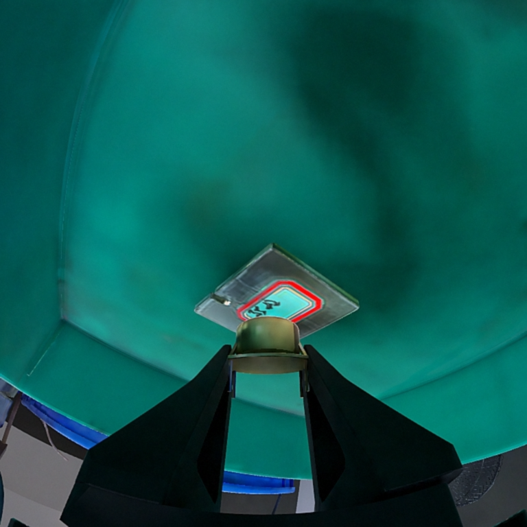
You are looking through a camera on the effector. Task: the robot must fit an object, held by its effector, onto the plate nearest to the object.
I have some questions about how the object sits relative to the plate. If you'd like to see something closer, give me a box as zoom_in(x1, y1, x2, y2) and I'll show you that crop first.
zoom_in(150, 160, 440, 450)
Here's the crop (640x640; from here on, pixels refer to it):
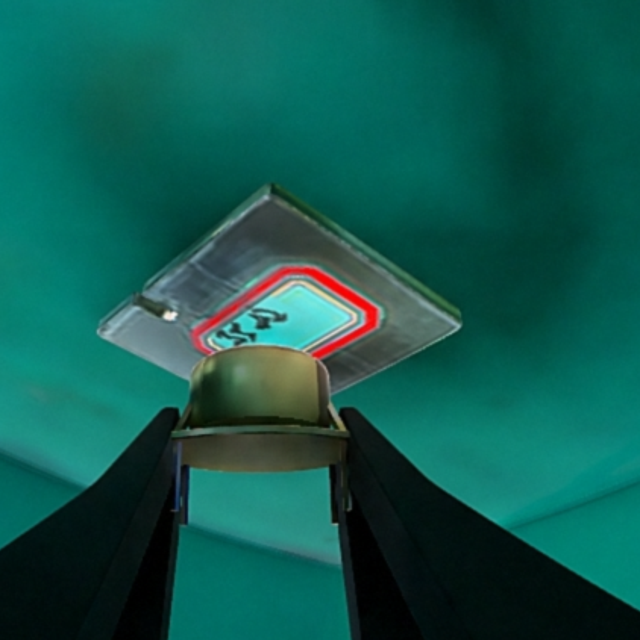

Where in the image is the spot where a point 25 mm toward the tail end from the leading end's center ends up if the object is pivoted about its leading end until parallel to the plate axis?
(242, 488)

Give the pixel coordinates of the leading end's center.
(259, 368)

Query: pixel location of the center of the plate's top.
(268, 334)

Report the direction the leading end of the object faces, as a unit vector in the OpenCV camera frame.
[0.00, -0.80, 0.60]

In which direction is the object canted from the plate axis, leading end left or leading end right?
Left

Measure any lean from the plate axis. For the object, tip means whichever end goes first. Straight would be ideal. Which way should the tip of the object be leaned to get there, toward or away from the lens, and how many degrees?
Away from the lens, 8°

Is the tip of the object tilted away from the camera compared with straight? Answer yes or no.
no

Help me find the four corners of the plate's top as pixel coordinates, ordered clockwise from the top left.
(93, 336), (258, 184), (467, 325), (275, 423)

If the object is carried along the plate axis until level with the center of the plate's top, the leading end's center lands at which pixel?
(263, 334)

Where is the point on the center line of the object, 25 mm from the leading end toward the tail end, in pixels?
(260, 495)

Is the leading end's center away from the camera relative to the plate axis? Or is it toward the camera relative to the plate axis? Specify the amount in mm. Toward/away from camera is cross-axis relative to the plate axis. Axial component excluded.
Away, 0.2 mm
